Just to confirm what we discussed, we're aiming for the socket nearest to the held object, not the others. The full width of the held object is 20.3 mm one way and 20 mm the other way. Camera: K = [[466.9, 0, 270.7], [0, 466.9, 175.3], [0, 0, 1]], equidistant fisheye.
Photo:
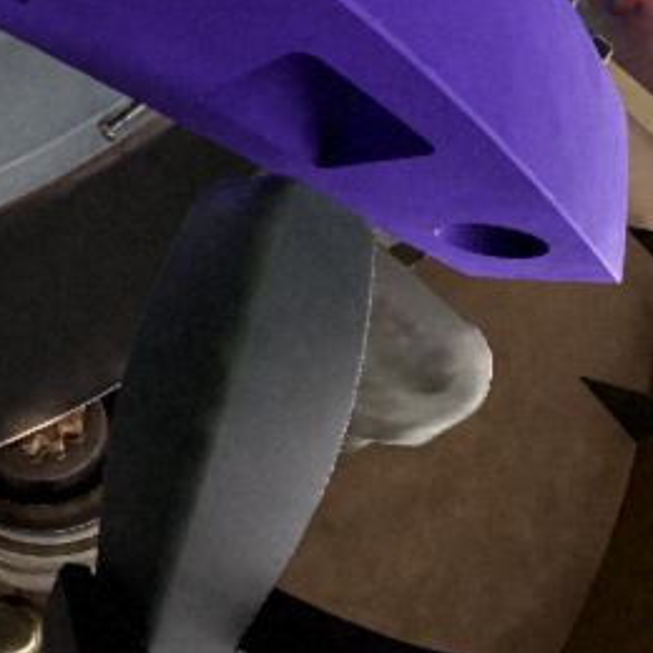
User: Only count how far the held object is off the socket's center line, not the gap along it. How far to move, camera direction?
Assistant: 7 mm toward the camera.
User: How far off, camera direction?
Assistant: 7 mm too far from the camera.
